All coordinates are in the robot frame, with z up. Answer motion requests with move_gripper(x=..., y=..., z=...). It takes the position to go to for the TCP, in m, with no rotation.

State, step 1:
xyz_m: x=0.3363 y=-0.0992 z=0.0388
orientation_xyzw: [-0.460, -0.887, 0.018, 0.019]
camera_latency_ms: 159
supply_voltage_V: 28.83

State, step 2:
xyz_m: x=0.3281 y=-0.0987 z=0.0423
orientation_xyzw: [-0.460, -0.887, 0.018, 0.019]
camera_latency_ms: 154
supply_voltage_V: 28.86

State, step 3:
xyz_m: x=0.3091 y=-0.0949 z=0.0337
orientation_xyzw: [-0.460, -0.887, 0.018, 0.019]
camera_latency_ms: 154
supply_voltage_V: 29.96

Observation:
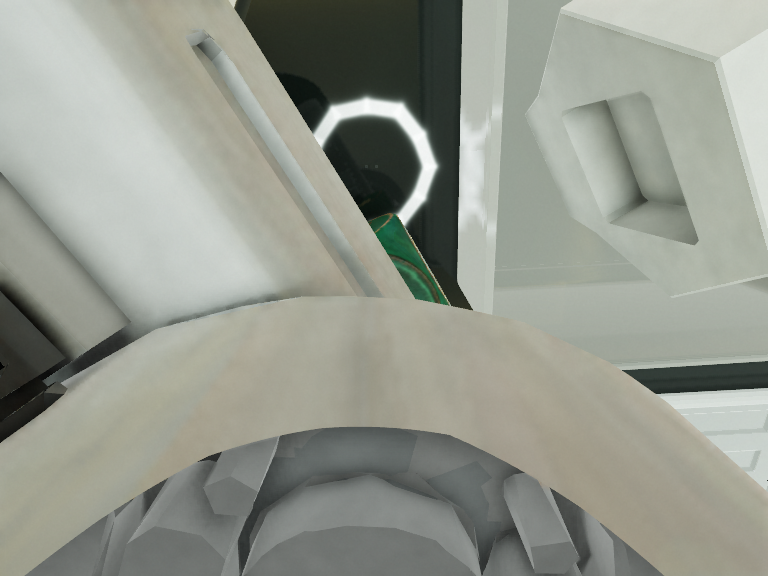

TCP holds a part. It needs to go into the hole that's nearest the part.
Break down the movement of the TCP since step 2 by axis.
x=-0.0190 y=0.0038 z=-0.0086
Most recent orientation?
[-0.460, -0.887, 0.018, 0.019]
